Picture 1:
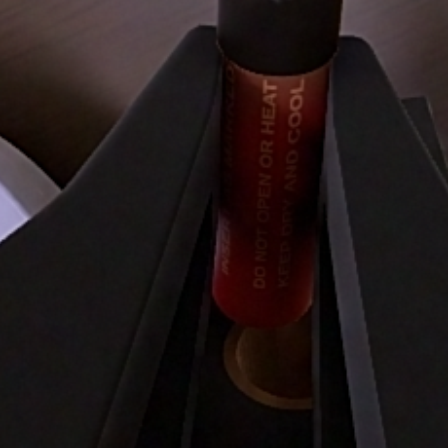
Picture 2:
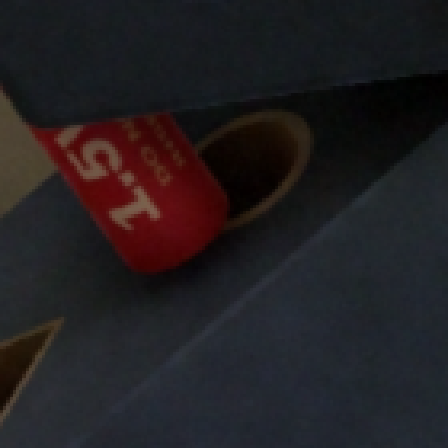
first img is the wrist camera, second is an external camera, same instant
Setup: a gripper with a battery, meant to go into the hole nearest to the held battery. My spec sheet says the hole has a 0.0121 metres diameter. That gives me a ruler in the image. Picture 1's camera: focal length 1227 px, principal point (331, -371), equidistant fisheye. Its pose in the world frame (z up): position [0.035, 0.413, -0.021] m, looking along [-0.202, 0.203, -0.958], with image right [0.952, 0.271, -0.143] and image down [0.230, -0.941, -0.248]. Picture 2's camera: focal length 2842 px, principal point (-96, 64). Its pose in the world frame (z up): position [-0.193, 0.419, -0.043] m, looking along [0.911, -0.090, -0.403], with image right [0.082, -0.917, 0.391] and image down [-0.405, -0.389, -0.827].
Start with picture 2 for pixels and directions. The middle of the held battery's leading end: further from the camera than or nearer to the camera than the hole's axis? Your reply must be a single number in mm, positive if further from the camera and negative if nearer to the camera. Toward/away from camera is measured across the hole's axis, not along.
-3.9

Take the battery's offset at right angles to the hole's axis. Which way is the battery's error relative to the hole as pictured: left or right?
Left

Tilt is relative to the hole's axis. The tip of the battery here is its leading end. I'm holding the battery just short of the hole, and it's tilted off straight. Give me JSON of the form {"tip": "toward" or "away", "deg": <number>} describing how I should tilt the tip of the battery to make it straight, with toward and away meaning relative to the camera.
{"tip": "away", "deg": 6}

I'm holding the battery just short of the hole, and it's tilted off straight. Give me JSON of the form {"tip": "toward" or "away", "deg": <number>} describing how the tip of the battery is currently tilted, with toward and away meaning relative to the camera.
{"tip": "toward", "deg": 6}
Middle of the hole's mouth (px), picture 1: (299, 350)
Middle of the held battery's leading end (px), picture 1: (263, 293)
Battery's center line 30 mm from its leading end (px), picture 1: (275, 78)
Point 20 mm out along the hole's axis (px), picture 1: (288, 214)
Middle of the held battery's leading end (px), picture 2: (180, 235)
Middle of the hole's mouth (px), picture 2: (235, 172)
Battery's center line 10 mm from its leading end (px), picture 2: (118, 148)
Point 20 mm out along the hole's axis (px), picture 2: (117, 6)
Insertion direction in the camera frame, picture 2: [0.54, 0.70, 0.46]
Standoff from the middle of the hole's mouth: 0.6 mm
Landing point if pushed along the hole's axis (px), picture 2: (183, 240)
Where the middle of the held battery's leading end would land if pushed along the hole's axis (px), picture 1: (263, 297)

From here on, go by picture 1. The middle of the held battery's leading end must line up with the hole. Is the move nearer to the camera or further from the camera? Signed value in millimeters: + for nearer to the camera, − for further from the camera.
+7.4

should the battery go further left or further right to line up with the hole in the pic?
further right

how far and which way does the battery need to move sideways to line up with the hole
3.0 mm right
